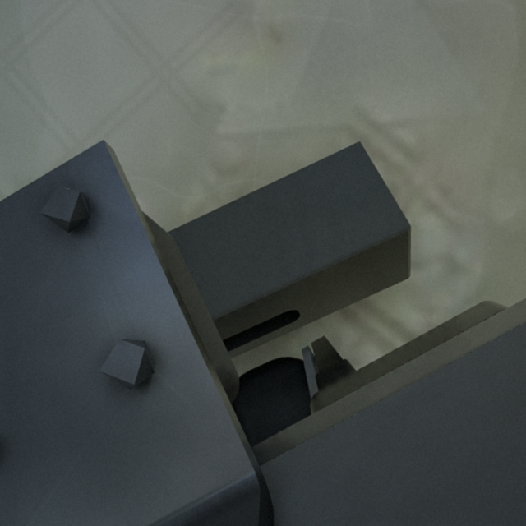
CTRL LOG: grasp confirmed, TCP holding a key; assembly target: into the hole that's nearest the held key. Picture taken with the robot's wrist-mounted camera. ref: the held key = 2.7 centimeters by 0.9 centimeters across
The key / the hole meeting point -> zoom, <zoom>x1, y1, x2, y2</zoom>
<zoom>150, 280, 320, 450</zoom>
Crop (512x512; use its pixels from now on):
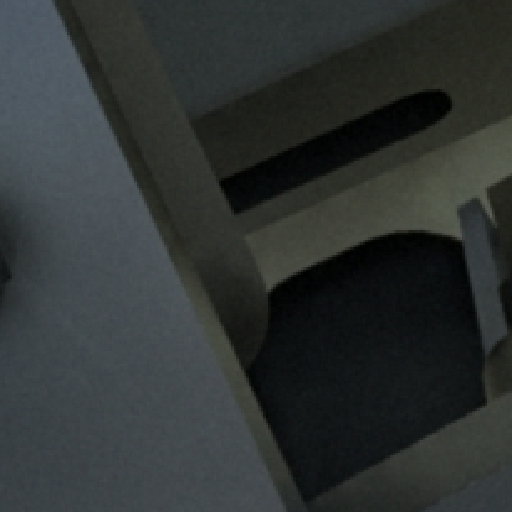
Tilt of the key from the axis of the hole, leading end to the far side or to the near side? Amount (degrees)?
Far side, 5°
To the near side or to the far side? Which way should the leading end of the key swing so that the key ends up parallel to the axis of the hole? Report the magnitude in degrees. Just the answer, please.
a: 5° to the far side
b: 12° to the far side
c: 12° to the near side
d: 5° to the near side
d
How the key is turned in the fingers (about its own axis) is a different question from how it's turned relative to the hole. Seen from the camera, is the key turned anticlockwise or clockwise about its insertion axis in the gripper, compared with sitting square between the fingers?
Clockwise
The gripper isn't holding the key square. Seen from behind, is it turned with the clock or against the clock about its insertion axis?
It's turned with the clock.
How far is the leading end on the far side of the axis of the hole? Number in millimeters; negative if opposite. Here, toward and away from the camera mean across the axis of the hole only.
7.6
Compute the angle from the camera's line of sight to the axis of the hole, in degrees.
70°
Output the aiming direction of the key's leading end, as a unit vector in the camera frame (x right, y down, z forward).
[-0.35, -0.78, 0.52]
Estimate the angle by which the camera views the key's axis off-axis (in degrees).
68°
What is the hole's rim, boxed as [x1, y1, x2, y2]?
[164, 90, 453, 229]
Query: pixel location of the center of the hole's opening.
(308, 161)
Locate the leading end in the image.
(339, 259)
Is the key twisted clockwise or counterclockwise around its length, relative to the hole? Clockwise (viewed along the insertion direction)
Clockwise
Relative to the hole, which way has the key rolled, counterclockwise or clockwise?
Clockwise
